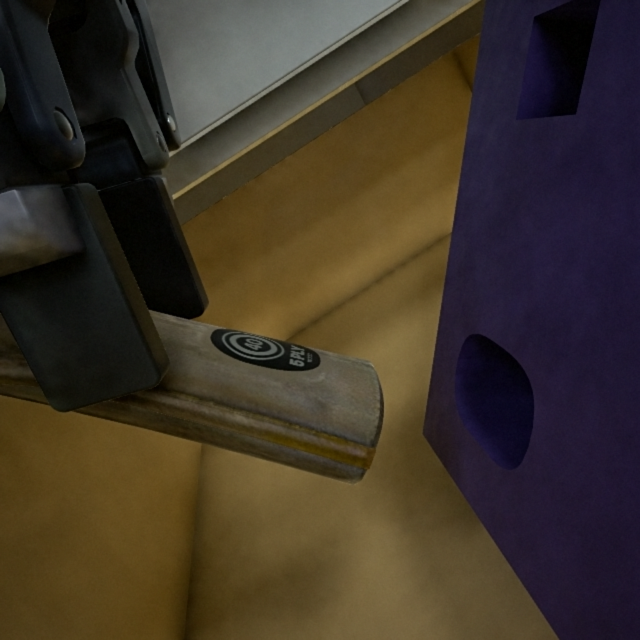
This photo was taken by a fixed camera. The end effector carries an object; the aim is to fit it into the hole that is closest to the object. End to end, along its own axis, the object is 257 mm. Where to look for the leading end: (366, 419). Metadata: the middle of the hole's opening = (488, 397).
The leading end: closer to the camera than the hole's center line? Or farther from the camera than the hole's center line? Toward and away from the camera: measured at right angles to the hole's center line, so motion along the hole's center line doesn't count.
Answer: farther
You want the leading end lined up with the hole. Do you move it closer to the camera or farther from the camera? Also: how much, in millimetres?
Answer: closer, 2.3 mm
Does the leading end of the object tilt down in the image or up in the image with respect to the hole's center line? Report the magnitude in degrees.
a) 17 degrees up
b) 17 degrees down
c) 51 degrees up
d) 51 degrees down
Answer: b
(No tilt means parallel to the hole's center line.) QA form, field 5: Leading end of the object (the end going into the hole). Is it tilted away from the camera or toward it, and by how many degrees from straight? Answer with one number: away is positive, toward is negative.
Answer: -2°
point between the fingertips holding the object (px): (148, 353)
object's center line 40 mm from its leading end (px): (209, 378)
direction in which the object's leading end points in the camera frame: [0.96, 0.27, 0.09]
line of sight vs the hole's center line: 60 degrees
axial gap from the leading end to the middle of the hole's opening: 32.3 mm
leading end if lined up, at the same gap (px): (368, 402)
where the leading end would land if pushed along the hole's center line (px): (485, 414)
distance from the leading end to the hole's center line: 4.8 mm
